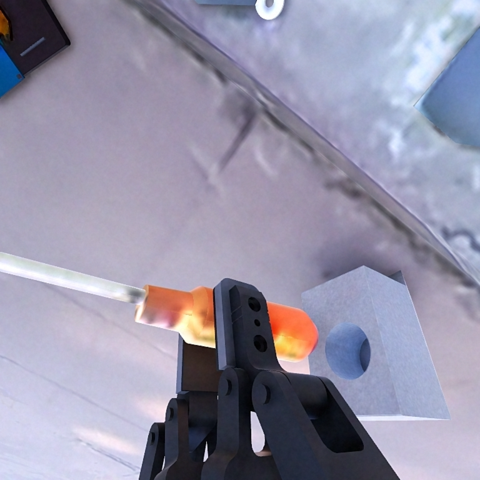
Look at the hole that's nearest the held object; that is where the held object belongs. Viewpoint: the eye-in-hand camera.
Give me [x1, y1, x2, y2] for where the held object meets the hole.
[140, 210, 400, 470]
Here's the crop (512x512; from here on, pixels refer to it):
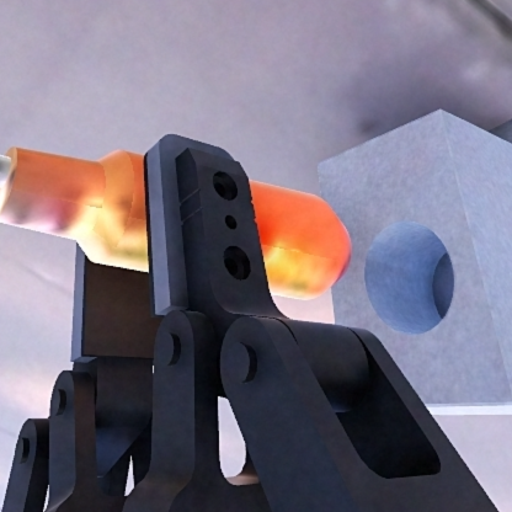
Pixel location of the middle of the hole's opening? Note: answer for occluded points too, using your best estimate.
[406, 275]
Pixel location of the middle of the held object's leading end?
[328, 250]
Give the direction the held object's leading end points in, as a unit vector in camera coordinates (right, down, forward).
[0.82, 0.32, 0.47]
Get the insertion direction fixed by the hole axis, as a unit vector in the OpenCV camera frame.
[0.82, 0.34, 0.47]
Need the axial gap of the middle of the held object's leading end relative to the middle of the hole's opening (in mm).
21
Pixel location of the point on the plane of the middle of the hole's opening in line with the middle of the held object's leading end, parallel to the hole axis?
[376, 262]
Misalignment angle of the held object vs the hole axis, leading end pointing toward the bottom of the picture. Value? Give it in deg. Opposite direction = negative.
-1
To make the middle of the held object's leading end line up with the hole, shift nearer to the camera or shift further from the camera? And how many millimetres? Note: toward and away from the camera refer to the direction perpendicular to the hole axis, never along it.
11 mm nearer
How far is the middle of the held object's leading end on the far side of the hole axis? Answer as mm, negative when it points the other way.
11
